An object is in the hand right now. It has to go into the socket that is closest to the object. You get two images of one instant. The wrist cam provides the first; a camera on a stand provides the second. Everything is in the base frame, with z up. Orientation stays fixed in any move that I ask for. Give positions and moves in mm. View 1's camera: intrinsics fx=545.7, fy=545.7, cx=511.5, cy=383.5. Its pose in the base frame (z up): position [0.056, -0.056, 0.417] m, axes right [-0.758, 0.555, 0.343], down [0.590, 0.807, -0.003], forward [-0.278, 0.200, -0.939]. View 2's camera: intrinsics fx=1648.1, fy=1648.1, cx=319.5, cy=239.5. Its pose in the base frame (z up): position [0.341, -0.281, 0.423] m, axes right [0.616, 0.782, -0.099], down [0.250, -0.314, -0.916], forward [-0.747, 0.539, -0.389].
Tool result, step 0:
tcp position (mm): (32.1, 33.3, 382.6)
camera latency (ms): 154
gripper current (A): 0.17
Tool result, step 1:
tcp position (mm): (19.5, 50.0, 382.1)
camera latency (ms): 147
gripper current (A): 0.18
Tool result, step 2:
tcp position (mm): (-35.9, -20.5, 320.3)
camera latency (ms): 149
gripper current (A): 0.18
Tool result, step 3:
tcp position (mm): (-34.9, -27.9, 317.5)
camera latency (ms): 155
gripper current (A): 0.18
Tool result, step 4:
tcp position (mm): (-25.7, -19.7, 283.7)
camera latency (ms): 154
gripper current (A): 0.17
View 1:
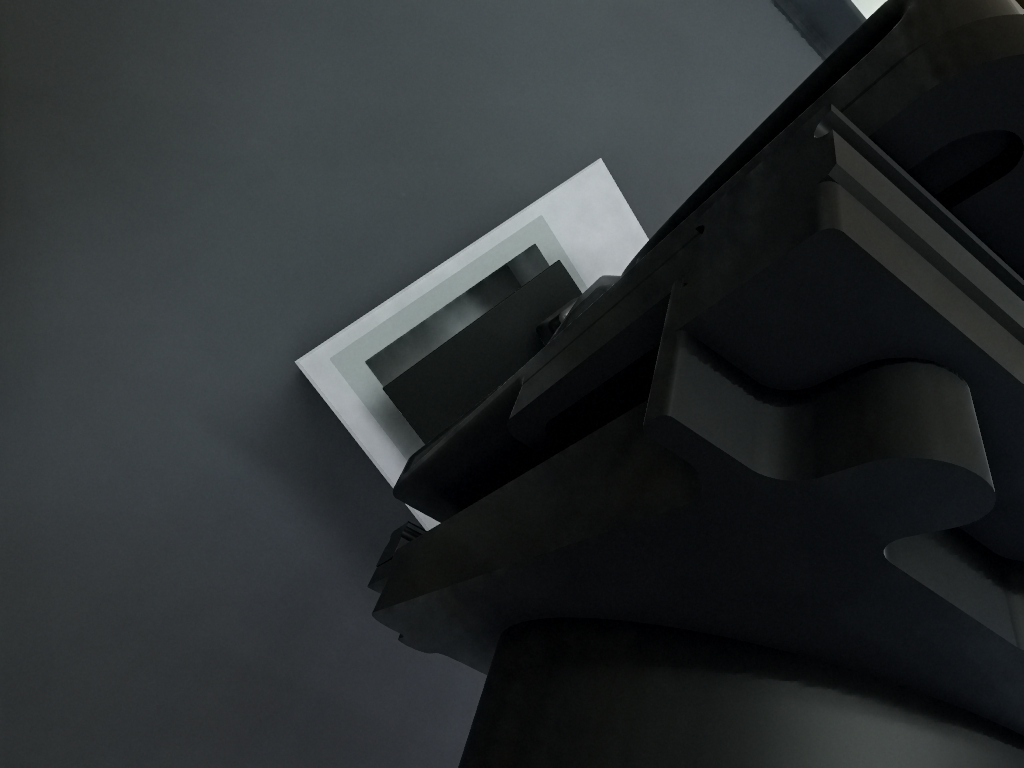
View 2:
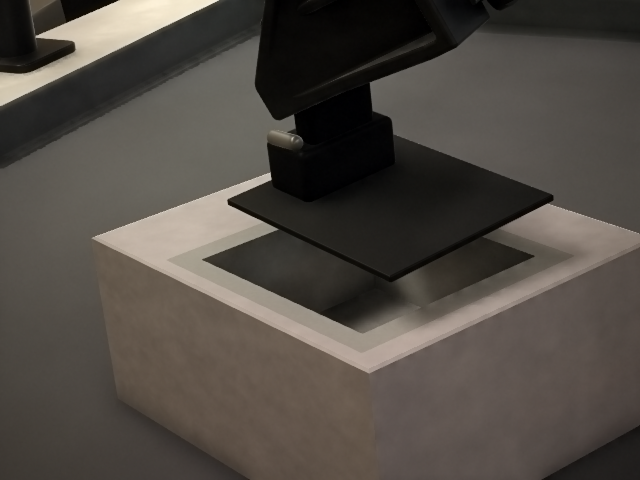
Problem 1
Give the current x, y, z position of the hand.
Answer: (-25.7, -19.7, 283.7)
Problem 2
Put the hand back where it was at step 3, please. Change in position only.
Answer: (-9.2, -8.2, 33.8)
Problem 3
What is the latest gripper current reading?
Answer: 0.17 A
